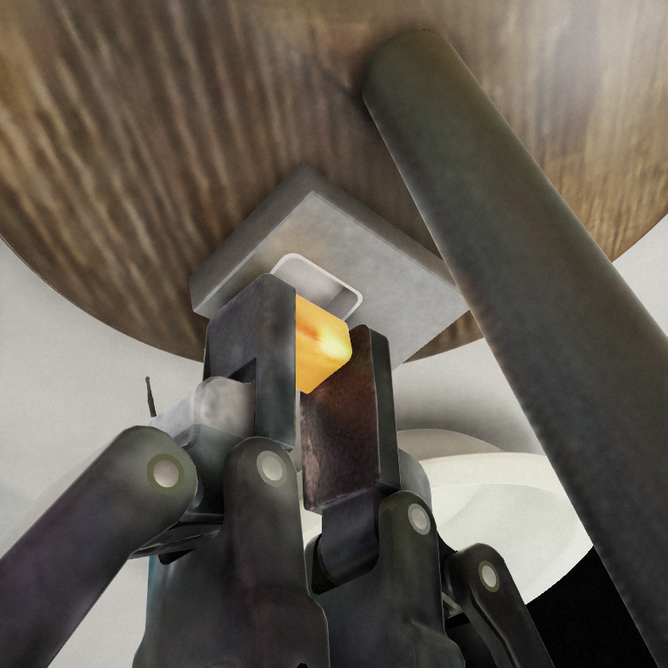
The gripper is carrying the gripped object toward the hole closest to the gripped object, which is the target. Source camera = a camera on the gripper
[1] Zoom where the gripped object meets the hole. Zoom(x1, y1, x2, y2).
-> zoom(180, 180, 390, 390)
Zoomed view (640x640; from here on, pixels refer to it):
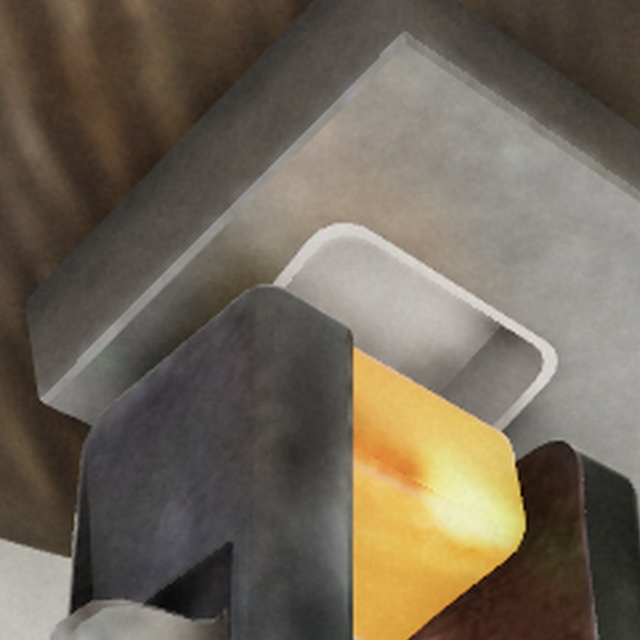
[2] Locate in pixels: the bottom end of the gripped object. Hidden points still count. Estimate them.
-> (351, 434)
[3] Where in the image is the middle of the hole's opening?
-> (381, 373)
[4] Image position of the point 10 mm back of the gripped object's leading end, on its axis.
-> (373, 541)
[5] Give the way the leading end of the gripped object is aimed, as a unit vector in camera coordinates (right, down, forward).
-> [-0.19, -0.75, 0.63]
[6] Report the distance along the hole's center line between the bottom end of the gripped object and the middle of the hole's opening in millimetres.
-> 3 mm
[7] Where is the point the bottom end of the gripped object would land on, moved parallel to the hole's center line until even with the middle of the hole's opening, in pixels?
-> (343, 406)
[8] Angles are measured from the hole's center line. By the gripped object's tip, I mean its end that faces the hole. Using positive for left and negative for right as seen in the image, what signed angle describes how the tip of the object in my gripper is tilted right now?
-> -3°
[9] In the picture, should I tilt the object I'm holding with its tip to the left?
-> Yes
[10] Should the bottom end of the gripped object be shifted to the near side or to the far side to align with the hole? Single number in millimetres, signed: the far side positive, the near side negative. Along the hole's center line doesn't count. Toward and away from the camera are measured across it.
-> -2
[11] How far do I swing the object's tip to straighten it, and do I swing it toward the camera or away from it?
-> 2°, away from the camera
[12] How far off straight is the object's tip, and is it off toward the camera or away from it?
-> 2°, toward the camera
